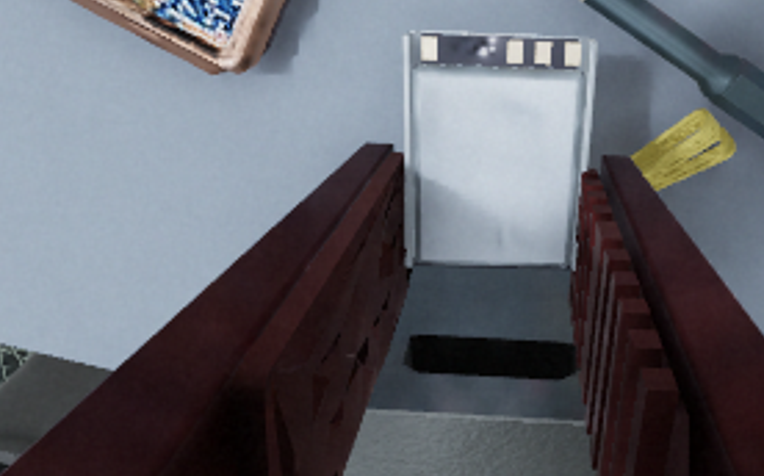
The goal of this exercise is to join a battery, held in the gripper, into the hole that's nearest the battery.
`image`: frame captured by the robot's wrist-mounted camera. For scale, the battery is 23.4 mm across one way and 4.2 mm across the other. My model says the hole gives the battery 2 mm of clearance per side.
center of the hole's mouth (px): (490, 356)
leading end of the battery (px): (492, 266)
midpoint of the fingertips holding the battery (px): (494, 226)
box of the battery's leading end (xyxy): [404, 257, 580, 275]
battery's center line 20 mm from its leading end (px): (497, 123)
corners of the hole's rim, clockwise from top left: (410, 333), (574, 342), (578, 381), (399, 371)
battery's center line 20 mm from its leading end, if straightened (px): (497, 130)
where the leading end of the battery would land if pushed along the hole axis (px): (489, 380)
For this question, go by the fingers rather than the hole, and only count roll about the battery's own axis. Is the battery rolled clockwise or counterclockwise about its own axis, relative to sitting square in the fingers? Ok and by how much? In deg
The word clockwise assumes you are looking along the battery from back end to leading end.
2° counterclockwise
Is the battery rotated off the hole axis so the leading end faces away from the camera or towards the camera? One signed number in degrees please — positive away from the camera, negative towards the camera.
-9
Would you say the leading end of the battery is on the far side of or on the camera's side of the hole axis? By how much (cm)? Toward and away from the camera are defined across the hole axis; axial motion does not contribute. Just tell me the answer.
0.5 cm to the camera's side
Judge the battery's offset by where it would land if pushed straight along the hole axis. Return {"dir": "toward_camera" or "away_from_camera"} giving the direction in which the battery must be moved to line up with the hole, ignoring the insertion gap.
{"dir": "away_from_camera"}
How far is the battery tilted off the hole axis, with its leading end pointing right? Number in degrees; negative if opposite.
0
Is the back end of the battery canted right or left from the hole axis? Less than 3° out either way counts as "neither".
neither
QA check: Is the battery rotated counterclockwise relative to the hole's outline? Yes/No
Yes
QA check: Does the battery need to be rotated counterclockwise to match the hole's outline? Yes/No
No
